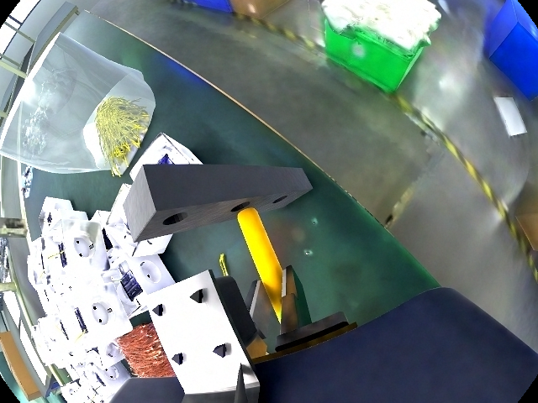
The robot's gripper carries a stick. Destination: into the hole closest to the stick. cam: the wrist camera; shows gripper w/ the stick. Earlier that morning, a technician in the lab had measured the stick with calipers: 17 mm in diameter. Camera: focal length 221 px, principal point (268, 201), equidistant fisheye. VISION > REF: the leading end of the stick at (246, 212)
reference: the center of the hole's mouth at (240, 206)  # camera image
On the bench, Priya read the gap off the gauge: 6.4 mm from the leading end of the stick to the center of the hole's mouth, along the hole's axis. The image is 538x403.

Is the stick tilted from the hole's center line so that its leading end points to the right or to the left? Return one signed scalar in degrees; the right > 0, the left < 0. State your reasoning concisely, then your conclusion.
Leading end at (246, 212)
50 mm back along its center line: (269, 269)
If it were straight, that would be at (273, 267)
The difference has a component of 4.0 px to the left
At about 1.29 px/mm, that's 4.0 / 1.29 = 3.1 mm
Its back end leans asin(3.1 / 50) = 4° that way, so its leading end points to the right
Answer: 4
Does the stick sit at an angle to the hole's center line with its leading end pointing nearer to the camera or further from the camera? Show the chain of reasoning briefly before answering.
If it were straight, the stick would be seen about 79° from end-on
It's seen about 68° from end-on
Its back end leans 79 - 68 = 11° nearer to the camera, so its leading end points further from the camera
Answer: Further
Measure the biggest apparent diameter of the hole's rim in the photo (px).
22 px
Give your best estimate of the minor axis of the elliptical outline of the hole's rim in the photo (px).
5 px
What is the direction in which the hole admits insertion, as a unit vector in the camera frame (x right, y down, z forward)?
[-0.44, -0.88, 0.19]
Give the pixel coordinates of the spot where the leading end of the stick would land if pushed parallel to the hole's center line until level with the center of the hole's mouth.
(243, 205)
